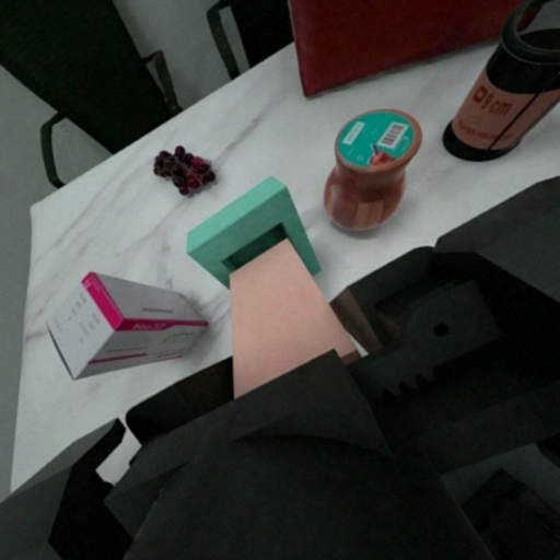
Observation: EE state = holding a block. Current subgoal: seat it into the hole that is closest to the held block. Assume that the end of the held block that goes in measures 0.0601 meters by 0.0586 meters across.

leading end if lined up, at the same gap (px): (270, 268)
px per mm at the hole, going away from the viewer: 0.8
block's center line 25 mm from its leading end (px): (280, 294)
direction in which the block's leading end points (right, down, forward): [-0.24, -0.61, 0.76]
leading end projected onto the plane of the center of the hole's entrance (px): (272, 272)
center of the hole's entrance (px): (268, 264)

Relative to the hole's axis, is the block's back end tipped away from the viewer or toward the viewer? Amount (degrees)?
5° toward

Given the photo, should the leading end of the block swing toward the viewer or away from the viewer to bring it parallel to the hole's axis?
toward
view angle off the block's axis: 39°
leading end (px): (274, 277)

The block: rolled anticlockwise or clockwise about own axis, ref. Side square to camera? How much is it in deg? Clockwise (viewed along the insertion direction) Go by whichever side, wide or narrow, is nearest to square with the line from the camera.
15° anticlockwise

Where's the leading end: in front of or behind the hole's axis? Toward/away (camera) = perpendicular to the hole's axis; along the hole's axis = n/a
behind

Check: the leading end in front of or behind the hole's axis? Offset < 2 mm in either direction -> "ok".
behind
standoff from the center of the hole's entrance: 7 mm
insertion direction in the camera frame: [-0.34, -0.63, 0.70]
